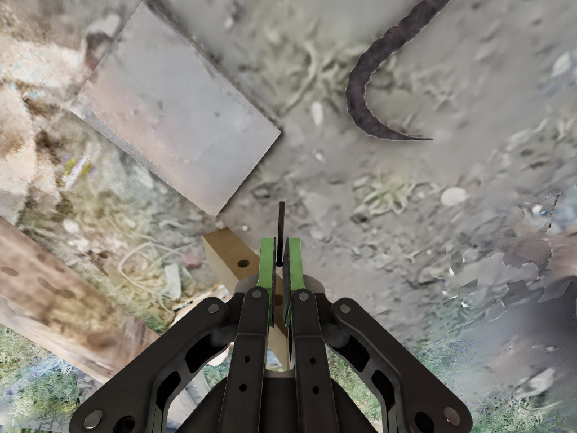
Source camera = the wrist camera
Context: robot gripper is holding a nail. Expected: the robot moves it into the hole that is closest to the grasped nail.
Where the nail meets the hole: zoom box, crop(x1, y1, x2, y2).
crop(230, 220, 350, 340)
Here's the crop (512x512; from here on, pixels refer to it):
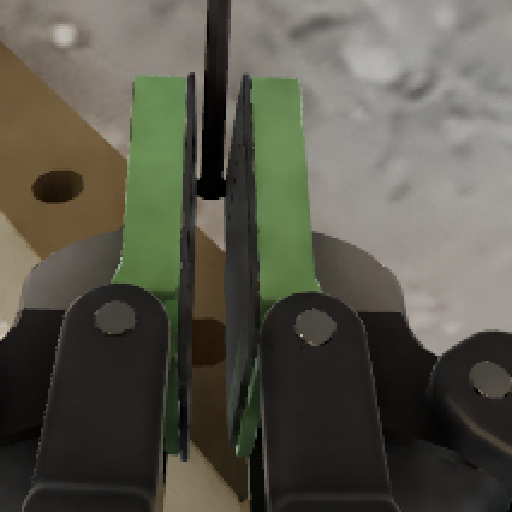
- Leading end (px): (210, 191)
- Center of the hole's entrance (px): (203, 341)
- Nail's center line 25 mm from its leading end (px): (217, 36)
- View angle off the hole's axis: 44 degrees
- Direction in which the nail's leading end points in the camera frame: [-0.05, 0.95, 0.31]
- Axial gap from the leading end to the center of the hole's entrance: 31 mm
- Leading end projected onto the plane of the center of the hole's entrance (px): (217, 340)

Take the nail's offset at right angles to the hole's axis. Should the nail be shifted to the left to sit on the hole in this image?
Yes

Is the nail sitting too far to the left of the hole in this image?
No

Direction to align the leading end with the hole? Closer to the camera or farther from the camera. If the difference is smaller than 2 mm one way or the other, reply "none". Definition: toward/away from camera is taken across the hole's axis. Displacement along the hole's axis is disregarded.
none

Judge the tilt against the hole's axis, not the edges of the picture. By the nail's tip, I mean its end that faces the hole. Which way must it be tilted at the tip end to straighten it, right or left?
right

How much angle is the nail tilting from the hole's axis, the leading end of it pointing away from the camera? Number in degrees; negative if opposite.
-9

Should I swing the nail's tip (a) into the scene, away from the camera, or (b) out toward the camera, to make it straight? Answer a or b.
a
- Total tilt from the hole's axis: 10 degrees
